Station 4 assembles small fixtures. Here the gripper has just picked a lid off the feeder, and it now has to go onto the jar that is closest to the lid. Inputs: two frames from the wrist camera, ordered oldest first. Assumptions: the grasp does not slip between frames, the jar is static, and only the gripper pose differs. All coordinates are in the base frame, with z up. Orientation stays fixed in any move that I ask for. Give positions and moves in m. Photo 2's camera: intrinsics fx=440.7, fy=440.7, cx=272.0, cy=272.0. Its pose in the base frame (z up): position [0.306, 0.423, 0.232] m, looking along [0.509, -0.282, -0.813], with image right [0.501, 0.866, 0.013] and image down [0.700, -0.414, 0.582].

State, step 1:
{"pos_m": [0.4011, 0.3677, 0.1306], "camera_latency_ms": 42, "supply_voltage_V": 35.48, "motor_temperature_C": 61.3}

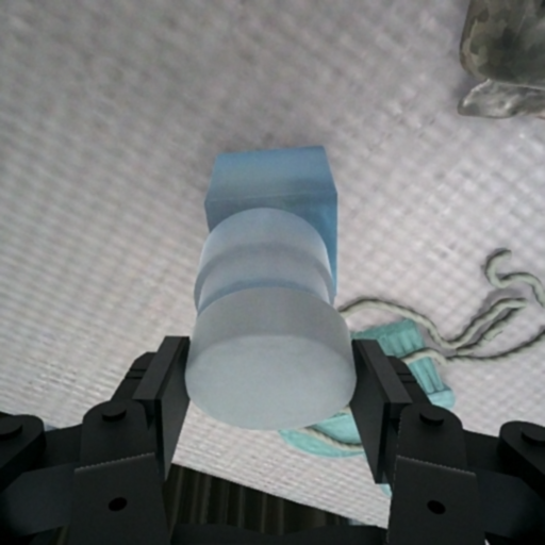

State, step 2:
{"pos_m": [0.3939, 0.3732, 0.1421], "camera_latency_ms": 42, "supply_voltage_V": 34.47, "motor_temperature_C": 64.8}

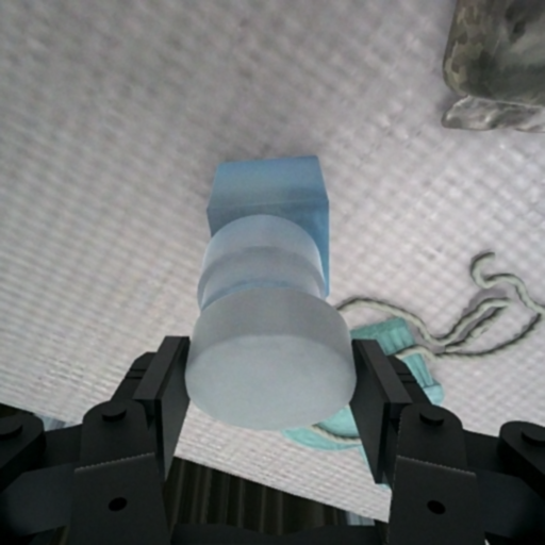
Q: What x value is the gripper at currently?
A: 0.3939 m
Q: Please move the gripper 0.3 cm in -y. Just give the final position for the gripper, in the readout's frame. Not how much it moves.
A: [0.3939, 0.3702, 0.1421]
